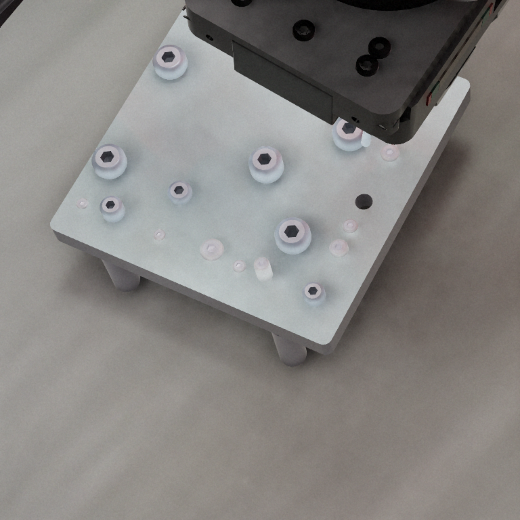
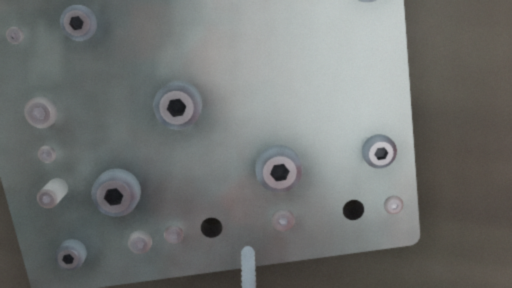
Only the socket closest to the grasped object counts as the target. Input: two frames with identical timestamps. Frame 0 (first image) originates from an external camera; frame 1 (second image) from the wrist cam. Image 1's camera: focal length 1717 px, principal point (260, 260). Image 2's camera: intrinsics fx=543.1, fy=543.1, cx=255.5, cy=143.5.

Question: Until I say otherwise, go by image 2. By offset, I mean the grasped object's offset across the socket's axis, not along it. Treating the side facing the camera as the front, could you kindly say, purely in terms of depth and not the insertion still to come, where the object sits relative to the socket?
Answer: In front of it

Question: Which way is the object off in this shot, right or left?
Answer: It's off to the right.

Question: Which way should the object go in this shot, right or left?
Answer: It should go left.

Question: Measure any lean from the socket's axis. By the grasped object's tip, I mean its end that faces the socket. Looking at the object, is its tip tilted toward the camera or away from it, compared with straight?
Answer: toward
